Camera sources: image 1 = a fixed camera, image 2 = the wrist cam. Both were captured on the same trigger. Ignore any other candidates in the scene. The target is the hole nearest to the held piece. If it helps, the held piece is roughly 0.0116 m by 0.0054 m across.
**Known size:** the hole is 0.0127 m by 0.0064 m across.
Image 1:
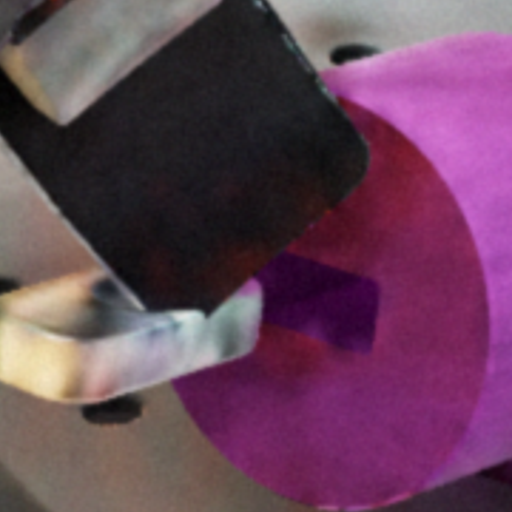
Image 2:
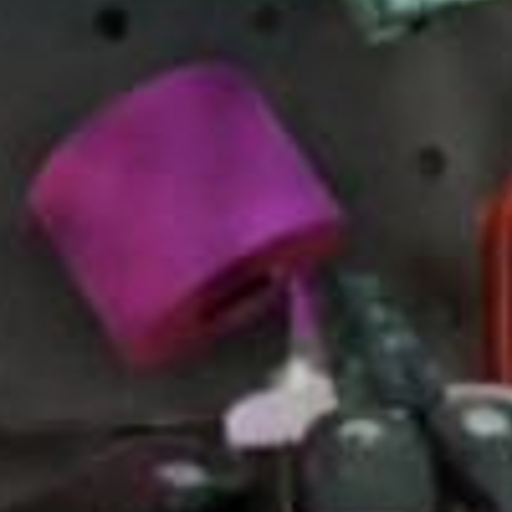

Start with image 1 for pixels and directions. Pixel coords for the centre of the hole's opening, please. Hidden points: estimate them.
(313, 299)

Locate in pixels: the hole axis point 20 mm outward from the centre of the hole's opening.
(164, 348)

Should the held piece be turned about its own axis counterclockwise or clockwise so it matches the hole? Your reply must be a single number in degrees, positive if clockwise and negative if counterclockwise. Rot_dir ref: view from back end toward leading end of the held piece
-2

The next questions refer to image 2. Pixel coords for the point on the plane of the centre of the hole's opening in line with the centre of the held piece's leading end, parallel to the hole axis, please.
(236, 291)

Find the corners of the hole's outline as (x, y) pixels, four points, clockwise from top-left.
(201, 310), (280, 264), (275, 280), (198, 324)

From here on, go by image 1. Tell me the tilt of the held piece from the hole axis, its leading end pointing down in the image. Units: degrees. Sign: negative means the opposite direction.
0

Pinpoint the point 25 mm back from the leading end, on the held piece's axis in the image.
(25, 356)

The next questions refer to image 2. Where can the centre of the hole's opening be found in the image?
(239, 294)

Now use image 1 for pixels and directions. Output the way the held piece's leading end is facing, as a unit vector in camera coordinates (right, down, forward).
[0.62, -0.18, 0.76]

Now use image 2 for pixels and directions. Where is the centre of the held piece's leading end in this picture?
(283, 363)

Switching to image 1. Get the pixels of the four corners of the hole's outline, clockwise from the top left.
(256, 241), (380, 283), (372, 357), (248, 315)

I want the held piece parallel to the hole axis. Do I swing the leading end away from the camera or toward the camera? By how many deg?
0°

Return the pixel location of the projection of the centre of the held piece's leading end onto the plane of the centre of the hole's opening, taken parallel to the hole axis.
(309, 267)

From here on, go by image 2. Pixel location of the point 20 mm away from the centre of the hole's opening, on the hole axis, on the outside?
(318, 416)

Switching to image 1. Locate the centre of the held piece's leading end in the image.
(223, 295)

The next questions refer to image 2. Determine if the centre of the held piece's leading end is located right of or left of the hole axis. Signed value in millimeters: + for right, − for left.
-0.1

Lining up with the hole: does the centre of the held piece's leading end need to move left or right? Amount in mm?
Right, 0.1 mm
